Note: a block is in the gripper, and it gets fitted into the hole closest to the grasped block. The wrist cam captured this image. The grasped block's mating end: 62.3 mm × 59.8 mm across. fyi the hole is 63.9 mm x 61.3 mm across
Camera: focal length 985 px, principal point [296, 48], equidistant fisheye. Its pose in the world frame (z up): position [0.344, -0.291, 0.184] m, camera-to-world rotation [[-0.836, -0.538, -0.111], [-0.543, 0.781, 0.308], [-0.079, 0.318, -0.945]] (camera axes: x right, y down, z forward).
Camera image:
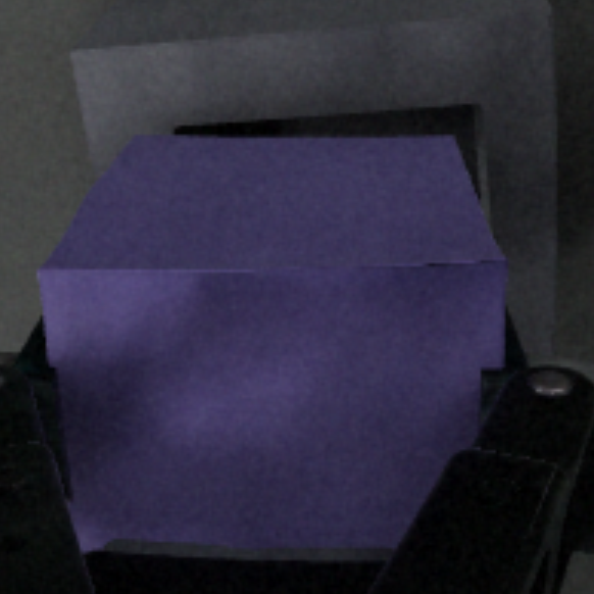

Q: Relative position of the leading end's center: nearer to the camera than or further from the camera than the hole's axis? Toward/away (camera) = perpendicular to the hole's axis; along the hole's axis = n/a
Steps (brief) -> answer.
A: Leading end at [296, 281], hole at [341, 247]
Gap along the axis ≈ 18.0 mm
Pushed straight in, it lands at [303, 236]
Its miss has a component of 7.5 px nearer to the camera
Scale that way ≈ 4.13 px/mm
Offset = 7.5 / 4.13 = 1.8 mm
=> Nearer
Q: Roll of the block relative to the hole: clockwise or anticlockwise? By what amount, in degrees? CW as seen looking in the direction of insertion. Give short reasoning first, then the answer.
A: Across its leading end, its midline runs from [140, 278] to [455, 281]
Matched to the hole, that would run from [142, 291] to [455, 267]
So it's rolled about 5° clockwise
=> 5 degrees clockwise
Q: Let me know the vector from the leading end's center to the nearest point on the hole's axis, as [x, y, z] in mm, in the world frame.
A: [-7.9, -2.2, 0.0]
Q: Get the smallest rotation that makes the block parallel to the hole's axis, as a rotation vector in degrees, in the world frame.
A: [-8, -4, 0]
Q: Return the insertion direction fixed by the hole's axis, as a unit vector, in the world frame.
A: [0.00, 0.00, -1.00]
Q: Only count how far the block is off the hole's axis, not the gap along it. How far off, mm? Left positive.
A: 8.0 mm
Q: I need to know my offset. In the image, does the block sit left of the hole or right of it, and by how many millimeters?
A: Left of it, 8.0 mm
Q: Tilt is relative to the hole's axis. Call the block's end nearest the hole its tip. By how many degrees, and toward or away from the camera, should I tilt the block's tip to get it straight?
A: 9 degrees, toward the camera.
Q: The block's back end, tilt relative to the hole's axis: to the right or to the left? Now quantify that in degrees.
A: 1 degree right
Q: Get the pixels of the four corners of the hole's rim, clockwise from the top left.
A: [171, 126], [490, 102], [497, 355], [216, 371]
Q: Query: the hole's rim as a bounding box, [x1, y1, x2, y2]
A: [171, 102, 497, 371]
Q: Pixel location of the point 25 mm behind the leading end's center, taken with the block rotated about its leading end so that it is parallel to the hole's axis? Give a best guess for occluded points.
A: [285, 358]
